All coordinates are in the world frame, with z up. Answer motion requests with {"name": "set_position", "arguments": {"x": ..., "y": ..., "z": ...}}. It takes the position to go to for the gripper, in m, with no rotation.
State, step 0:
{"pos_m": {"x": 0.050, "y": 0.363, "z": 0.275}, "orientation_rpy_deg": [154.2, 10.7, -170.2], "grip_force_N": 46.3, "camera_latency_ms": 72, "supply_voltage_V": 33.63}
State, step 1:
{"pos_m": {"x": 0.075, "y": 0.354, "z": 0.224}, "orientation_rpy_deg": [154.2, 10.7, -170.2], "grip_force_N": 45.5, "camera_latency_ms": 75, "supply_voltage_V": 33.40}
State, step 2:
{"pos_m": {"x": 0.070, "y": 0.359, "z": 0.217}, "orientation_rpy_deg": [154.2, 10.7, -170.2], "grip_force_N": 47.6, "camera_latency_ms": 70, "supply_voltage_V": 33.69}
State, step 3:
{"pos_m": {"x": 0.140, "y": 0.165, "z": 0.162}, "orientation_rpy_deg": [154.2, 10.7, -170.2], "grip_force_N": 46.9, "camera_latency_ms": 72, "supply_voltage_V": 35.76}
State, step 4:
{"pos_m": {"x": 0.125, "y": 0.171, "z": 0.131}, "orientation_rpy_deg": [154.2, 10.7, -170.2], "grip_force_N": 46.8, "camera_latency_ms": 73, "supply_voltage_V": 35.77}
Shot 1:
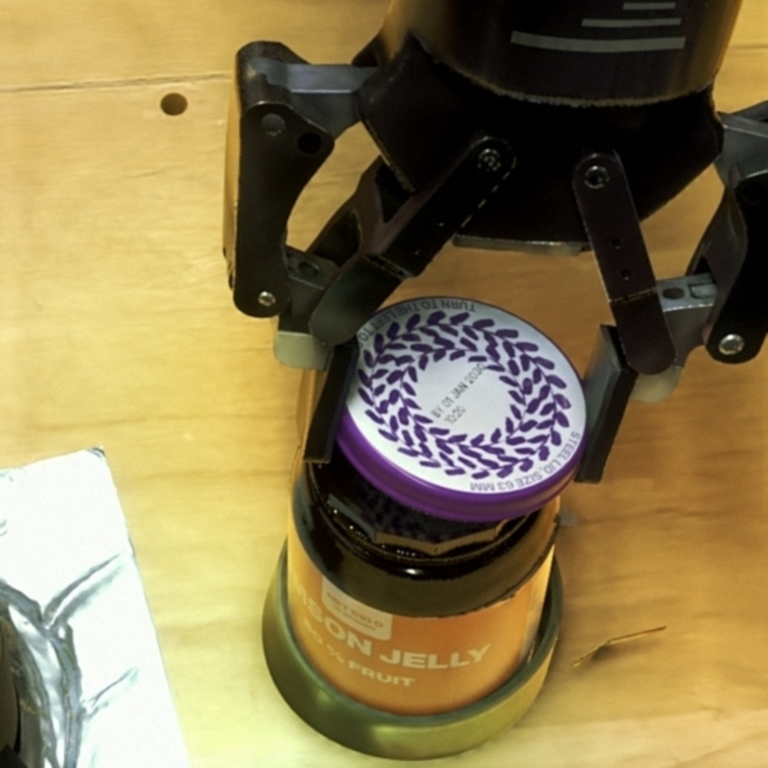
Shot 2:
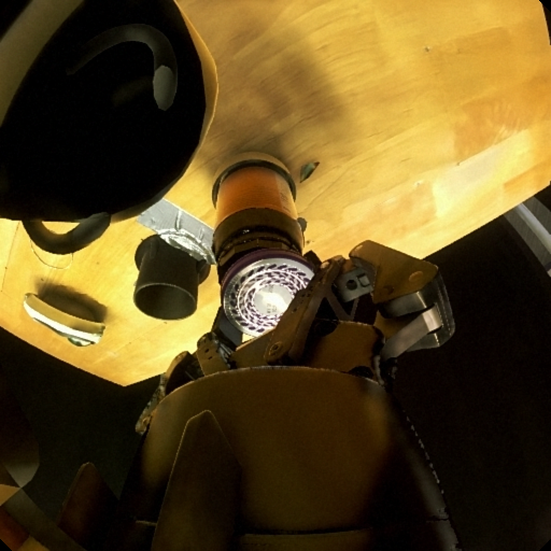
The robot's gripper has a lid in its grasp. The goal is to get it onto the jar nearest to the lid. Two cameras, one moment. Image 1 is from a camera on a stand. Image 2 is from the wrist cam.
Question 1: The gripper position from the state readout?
{"x": 0.125, "y": 0.171, "z": 0.131}
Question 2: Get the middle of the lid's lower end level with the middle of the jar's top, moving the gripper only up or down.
{"name": "set_position", "arguments": {"x": 0.125, "y": 0.171, "z": 0.116}}
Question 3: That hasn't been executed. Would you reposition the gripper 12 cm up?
{"name": "set_position", "arguments": {"x": 0.125, "y": 0.171, "z": 0.251}}
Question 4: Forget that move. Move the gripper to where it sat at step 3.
{"name": "set_position", "arguments": {"x": 0.140, "y": 0.165, "z": 0.162}}
